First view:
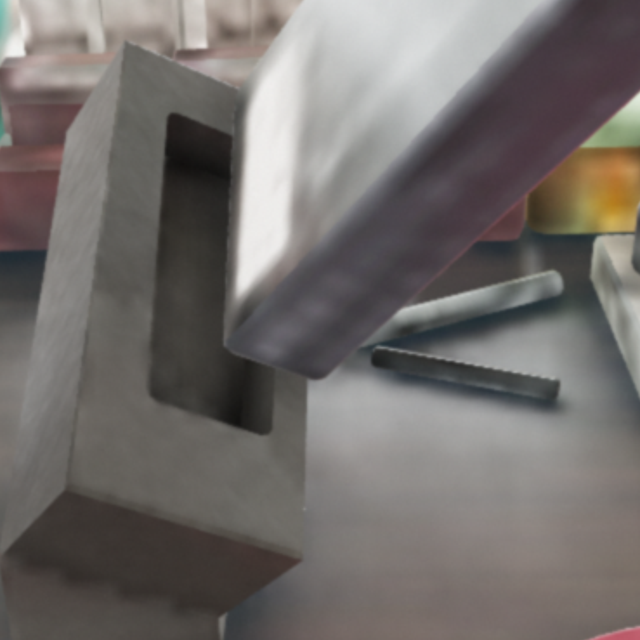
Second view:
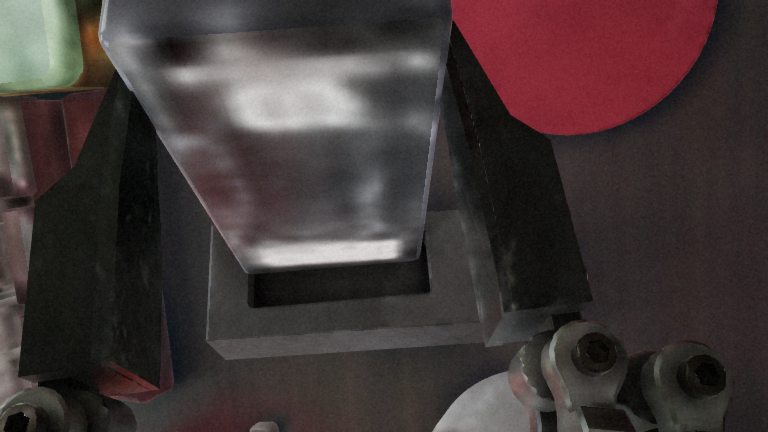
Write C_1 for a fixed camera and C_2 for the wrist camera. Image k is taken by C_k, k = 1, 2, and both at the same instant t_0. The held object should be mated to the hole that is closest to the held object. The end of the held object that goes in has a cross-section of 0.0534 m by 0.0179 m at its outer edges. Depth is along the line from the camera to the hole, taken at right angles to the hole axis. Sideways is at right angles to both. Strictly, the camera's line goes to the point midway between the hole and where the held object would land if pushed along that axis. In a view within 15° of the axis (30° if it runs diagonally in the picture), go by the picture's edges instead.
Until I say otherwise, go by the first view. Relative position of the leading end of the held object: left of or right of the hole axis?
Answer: Right
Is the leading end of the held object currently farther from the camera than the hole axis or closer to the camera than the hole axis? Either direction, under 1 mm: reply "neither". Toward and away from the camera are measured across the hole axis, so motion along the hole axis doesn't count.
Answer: Farther
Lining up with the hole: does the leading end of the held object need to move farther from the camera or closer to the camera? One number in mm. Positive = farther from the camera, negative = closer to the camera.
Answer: -3.4
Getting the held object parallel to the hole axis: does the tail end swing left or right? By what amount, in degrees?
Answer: Right, 1°
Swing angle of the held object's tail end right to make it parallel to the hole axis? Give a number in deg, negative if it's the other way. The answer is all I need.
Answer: 1
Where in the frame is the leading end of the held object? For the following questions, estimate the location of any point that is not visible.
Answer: (272, 234)
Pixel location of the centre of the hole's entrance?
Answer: (217, 265)
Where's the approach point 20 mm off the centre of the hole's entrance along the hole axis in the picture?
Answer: (279, 196)
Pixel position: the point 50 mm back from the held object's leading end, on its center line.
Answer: (457, 23)
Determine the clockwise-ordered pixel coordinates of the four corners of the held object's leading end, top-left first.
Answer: (231, 96), (323, 132), (317, 387), (213, 353)
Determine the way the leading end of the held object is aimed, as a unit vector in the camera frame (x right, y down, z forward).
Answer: [-0.43, 0.46, 0.78]
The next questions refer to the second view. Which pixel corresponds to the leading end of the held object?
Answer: (332, 243)
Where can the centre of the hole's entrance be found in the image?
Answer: (339, 267)
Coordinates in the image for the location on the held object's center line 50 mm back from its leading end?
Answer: (316, 168)
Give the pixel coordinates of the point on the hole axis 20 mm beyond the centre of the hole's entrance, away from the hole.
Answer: (334, 244)
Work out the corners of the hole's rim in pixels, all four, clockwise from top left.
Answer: (248, 240), (427, 229), (433, 296), (247, 308)
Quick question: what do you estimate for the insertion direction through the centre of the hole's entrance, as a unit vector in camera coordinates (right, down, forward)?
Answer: [0.01, 0.42, 0.91]
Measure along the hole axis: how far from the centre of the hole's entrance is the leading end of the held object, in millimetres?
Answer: 10.1 mm
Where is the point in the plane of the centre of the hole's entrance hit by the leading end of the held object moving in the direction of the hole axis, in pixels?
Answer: (334, 255)
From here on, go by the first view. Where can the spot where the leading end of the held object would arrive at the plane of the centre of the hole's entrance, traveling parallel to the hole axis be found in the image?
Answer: (241, 267)
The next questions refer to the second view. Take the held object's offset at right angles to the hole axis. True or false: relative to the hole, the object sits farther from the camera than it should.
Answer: True
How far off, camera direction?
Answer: 4.6 mm too far from the camera.
